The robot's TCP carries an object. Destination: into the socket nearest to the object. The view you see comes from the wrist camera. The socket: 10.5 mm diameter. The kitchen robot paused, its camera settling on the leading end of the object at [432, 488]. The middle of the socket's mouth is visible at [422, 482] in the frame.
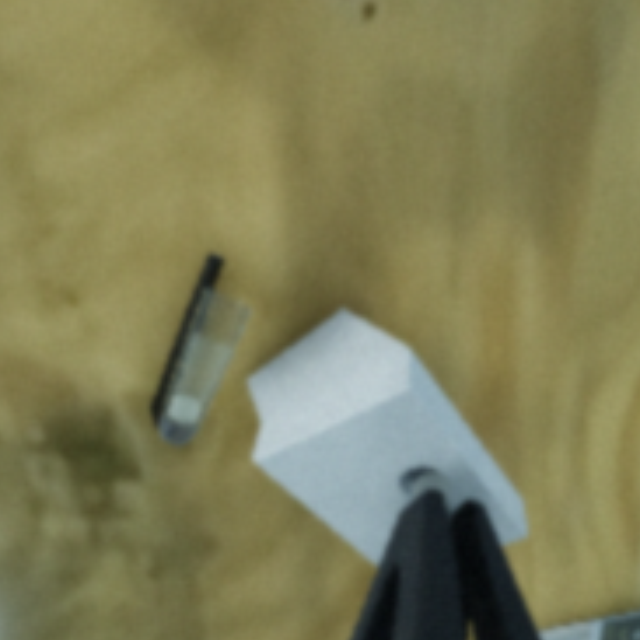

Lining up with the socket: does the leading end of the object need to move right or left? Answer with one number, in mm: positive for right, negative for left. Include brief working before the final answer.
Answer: Leading end at [432, 488], socket at [422, 482]
Gap along the axis ≈ 1.7 mm
Pushed straight in, it lands at [432, 482]
Its miss has a component of 9.4 px right
Scale that way ≈ 4.47 px/mm
Offset = 9.4 / 4.47 = 2.1 mm
So: -2.1
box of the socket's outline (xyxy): [399, 466, 446, 497]
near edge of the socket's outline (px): [422, 466]
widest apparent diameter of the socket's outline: 47 px
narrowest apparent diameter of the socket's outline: 31 px
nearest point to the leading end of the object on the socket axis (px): [422, 488]
